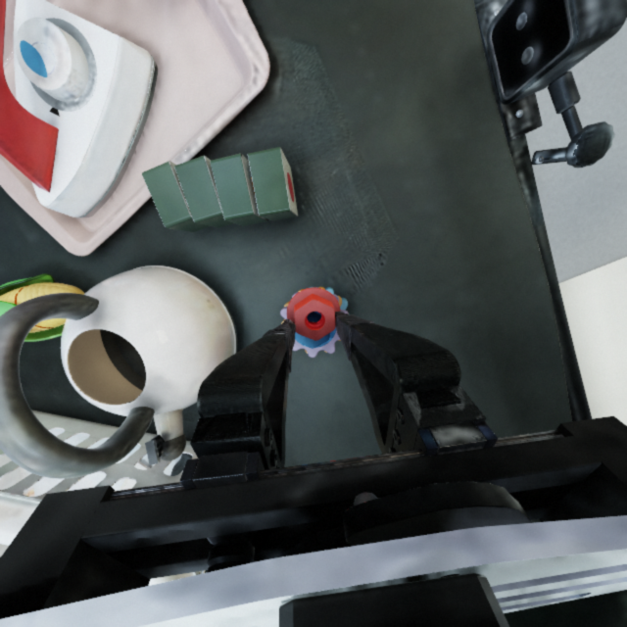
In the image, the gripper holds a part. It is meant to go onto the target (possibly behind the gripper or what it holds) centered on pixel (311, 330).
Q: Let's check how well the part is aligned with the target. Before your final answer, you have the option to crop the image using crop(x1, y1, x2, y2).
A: crop(240, 250, 360, 370)
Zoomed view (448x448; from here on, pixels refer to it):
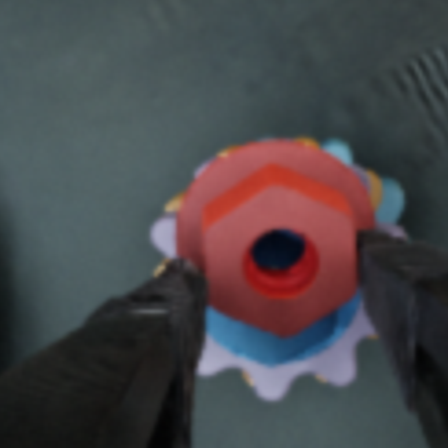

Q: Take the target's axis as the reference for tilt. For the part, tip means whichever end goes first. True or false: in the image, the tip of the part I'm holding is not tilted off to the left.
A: False

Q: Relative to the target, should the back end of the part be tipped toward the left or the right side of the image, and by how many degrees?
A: Toward the left side, 11 degrees

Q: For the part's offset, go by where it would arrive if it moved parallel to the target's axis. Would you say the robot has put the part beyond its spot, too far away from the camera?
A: No

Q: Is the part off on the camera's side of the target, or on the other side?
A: the camera's side
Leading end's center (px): x=275, y=234
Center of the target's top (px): x=268, y=299
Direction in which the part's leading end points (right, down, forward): [-0.07, -0.38, 0.92]
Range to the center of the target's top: 16.6 cm
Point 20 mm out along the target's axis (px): x=258, y=336
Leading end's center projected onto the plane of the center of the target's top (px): x=278, y=226
